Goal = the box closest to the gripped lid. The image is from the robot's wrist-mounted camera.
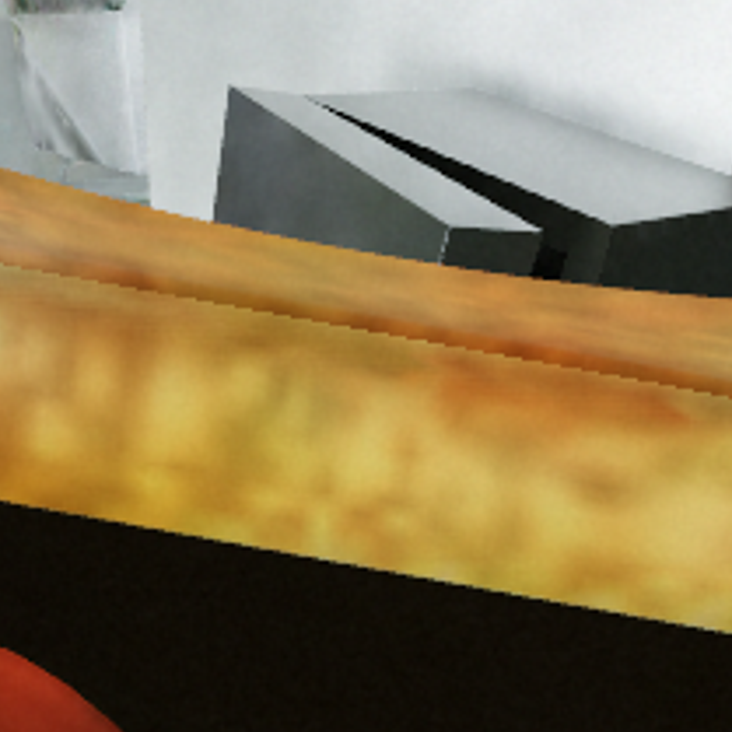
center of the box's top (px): (394, 366)
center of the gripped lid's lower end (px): (347, 373)
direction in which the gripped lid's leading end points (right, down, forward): [0.89, -0.11, 0.44]
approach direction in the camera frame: [0.83, -0.28, 0.49]
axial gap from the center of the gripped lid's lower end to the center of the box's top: 13.2 mm
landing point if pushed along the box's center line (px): (391, 363)

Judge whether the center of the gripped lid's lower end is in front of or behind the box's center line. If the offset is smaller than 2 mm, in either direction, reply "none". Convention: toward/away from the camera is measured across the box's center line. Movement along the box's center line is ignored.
none

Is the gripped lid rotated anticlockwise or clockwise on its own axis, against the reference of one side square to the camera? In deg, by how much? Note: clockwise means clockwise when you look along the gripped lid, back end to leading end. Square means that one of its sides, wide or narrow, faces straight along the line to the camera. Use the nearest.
27 deg clockwise

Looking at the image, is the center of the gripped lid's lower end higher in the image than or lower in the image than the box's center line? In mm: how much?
1.1 mm higher

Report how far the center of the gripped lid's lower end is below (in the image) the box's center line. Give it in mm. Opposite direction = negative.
-1.1

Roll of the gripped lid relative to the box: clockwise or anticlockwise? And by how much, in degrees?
0 deg

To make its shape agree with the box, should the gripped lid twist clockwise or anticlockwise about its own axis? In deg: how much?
0 deg

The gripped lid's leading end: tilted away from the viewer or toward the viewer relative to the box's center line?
toward

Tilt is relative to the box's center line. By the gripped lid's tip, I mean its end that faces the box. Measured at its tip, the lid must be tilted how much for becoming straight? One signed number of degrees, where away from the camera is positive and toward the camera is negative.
+5°

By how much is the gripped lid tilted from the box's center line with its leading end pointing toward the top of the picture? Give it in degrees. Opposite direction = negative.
-10

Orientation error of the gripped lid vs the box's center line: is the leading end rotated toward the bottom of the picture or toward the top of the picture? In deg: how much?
10 deg down
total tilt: 11 deg
